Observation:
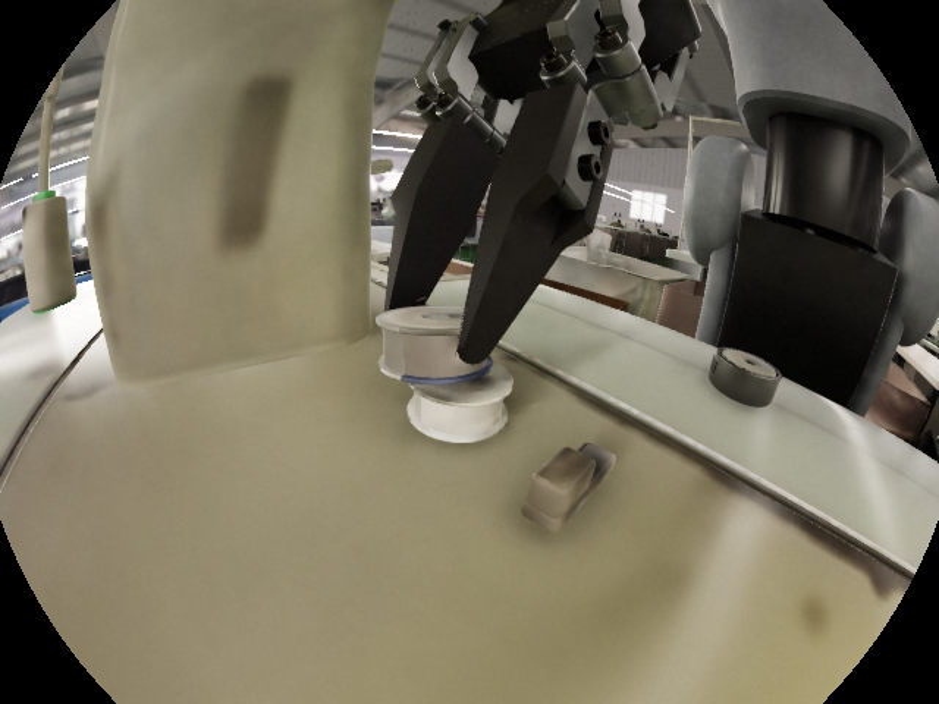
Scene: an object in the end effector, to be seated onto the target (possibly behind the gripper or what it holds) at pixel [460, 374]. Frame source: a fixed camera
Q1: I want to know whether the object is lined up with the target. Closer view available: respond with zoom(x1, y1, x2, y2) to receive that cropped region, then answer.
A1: zoom(250, 250, 530, 530)
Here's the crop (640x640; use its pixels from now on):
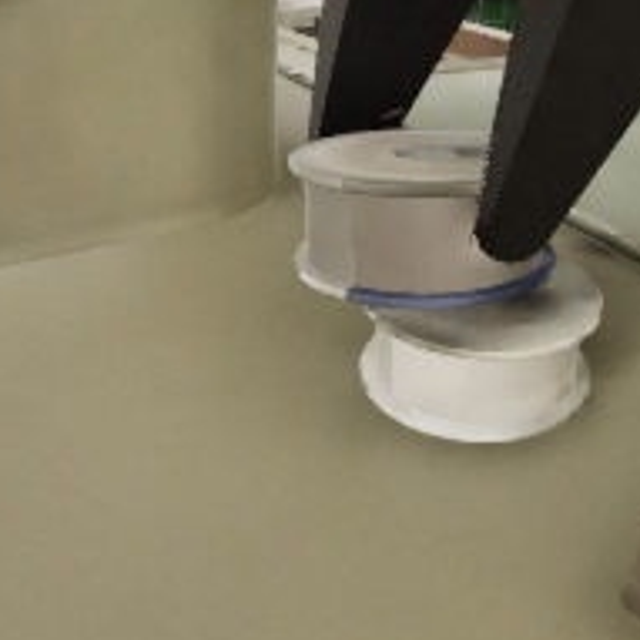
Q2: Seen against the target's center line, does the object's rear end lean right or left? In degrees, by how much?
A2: 3° left
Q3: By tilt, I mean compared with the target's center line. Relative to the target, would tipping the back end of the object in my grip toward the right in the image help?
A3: Yes
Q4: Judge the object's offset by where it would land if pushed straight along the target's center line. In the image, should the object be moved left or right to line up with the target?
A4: Right
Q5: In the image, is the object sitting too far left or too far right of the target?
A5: Left
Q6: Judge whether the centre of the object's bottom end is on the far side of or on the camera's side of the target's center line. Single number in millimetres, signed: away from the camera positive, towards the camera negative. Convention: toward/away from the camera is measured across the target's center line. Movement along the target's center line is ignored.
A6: -3.4
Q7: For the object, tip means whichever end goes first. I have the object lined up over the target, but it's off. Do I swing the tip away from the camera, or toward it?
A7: Away from the camera.
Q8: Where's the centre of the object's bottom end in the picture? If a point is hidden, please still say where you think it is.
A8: (425, 259)
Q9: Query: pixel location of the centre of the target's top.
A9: (482, 286)
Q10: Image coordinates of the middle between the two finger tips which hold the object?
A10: (405, 228)
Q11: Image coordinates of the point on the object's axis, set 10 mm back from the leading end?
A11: (425, 160)
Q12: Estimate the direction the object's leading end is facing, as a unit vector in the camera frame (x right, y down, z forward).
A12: [-0.03, 0.95, 0.30]
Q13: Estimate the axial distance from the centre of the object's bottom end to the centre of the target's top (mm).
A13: 4.3
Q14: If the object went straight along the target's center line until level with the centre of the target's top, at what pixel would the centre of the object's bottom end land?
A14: (423, 298)
